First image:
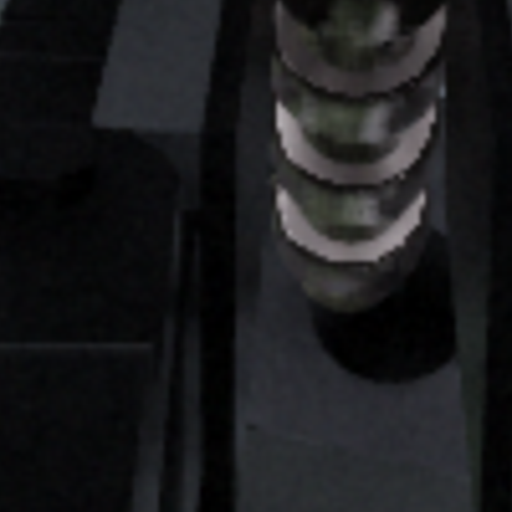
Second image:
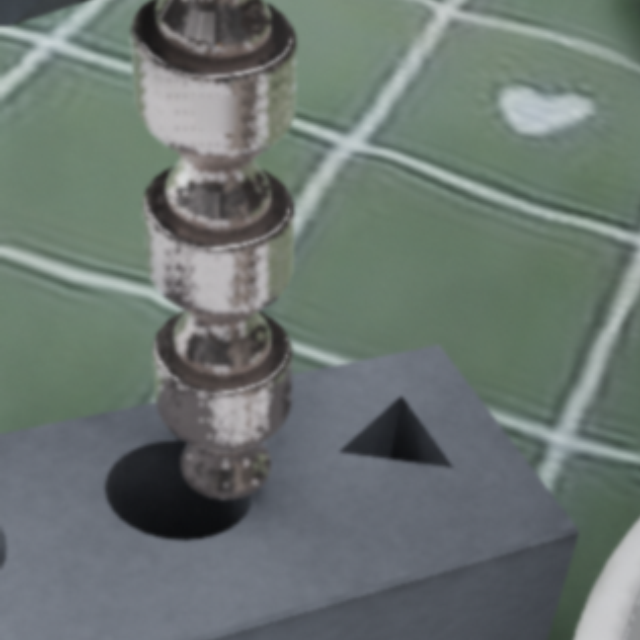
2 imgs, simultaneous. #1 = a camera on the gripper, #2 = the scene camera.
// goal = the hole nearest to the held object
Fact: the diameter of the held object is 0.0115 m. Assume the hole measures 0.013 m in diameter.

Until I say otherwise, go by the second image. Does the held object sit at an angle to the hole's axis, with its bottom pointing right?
Yes

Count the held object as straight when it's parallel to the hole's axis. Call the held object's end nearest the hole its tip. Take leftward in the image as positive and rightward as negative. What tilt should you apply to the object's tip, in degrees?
5°

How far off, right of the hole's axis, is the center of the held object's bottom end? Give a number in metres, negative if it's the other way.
+0.0039

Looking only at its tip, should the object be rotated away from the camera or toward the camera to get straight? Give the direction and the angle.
Toward the camera, 3°
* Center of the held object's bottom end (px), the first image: (348, 263)
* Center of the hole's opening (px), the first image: (393, 299)
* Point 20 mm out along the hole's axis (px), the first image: (373, 211)
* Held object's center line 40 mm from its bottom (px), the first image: (357, 62)
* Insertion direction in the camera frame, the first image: [0.07, 0.49, 0.87]
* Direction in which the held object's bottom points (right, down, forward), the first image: [-0.02, 0.49, 0.87]
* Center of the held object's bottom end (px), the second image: (226, 470)
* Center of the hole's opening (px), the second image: (180, 489)
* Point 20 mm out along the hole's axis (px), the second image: (192, 322)
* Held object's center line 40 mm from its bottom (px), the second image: (216, 113)
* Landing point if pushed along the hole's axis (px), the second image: (224, 489)
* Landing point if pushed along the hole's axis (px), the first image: (351, 273)
